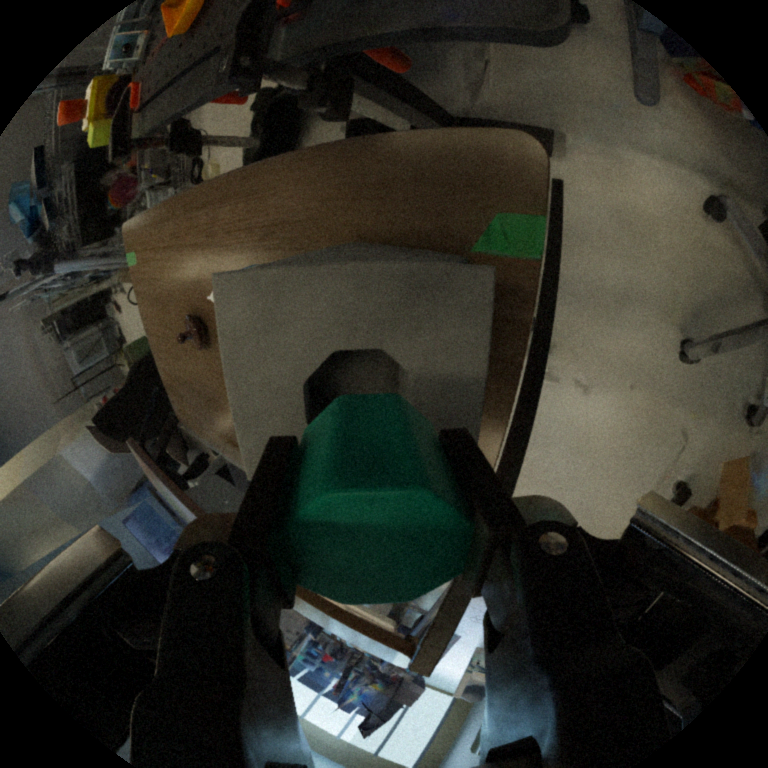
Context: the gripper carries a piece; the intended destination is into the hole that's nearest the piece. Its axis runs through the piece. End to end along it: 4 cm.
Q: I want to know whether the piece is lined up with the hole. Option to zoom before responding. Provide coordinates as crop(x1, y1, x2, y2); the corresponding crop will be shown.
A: crop(240, 270, 540, 570)
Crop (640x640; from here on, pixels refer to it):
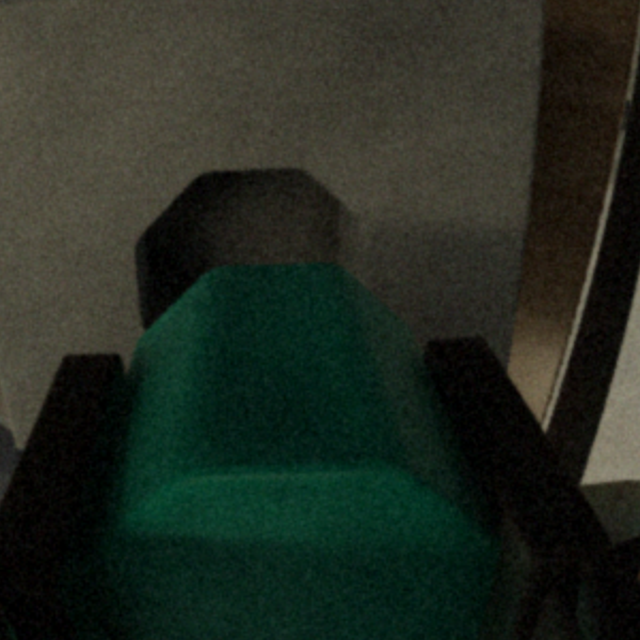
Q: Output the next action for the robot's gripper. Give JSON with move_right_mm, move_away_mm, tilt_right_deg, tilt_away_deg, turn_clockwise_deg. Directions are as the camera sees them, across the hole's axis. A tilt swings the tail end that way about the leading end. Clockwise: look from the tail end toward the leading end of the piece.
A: {"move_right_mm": 0.2, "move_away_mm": -3.1, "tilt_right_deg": 5, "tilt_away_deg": 2, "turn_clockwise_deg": 0}
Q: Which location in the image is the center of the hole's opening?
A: [253, 280]
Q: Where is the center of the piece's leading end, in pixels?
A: [276, 386]
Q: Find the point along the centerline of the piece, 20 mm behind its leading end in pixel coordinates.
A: [282, 481]
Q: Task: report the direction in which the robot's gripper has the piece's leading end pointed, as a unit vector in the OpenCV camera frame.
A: [-0.08, -0.35, 0.93]
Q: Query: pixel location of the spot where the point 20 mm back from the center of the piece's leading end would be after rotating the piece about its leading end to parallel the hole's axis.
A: [298, 482]
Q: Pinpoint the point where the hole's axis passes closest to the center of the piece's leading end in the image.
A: [273, 367]
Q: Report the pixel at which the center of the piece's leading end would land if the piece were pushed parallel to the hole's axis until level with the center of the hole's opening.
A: [256, 296]
